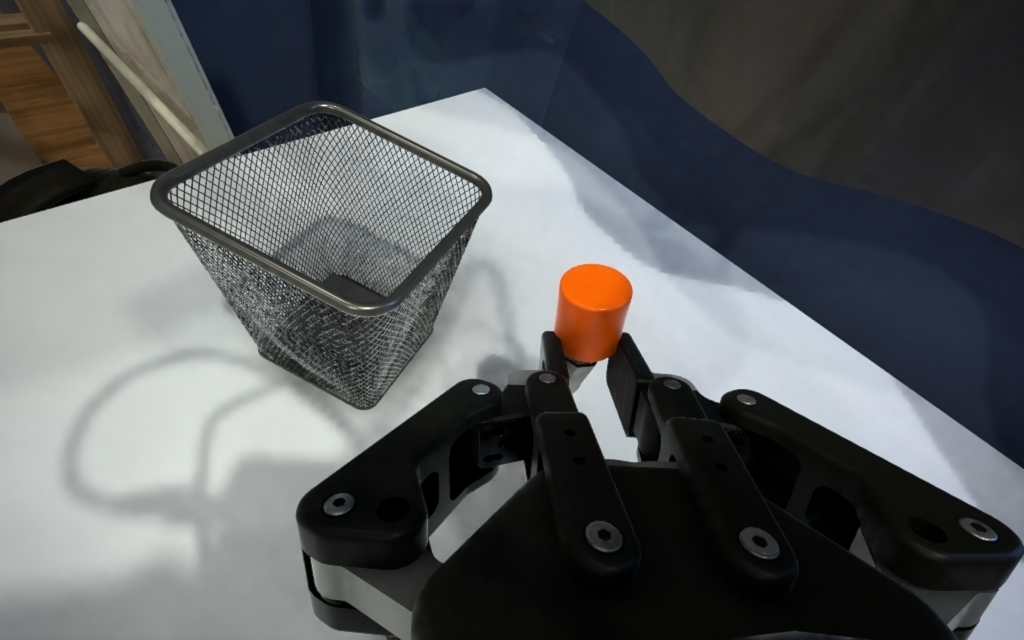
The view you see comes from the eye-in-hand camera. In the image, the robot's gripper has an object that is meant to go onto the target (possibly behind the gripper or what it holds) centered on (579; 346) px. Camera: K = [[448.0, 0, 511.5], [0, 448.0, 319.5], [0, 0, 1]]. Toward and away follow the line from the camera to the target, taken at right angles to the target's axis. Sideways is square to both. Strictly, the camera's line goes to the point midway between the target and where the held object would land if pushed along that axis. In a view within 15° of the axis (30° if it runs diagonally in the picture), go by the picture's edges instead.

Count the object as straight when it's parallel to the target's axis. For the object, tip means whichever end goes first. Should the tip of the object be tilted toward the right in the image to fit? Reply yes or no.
no
